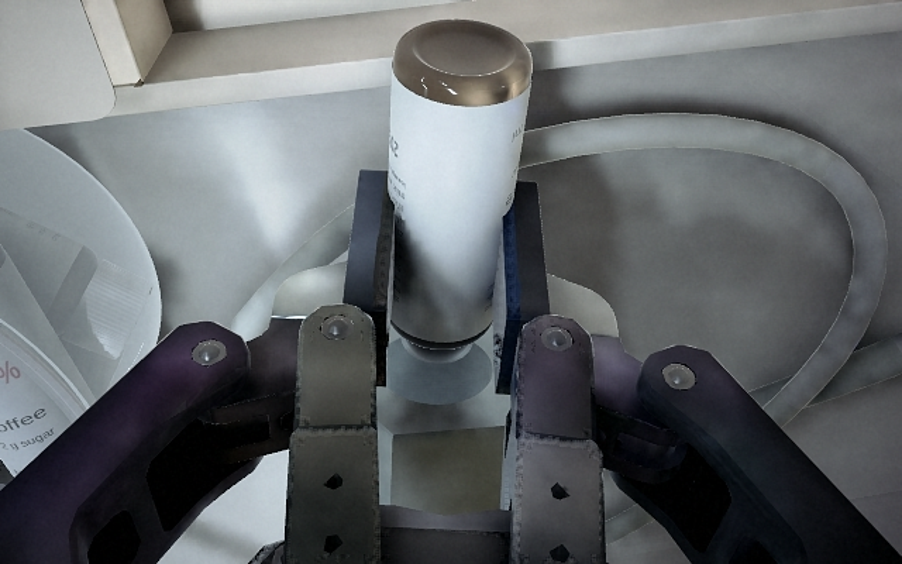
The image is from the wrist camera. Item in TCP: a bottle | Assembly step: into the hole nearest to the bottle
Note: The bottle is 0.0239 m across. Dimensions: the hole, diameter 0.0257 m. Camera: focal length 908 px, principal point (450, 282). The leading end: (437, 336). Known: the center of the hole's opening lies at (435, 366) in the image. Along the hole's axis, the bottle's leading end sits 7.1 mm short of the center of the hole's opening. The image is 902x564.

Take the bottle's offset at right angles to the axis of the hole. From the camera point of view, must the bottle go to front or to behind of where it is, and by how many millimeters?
To front, 1.5 mm

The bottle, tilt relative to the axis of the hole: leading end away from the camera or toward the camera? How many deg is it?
Away, 9.8°

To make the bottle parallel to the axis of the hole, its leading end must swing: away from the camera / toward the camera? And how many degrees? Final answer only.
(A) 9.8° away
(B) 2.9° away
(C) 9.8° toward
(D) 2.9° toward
C
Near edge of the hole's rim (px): (432, 404)
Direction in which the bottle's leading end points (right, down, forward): [-0.07, 0.73, 0.68]
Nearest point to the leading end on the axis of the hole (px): (436, 340)
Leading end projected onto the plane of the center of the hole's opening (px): (435, 362)
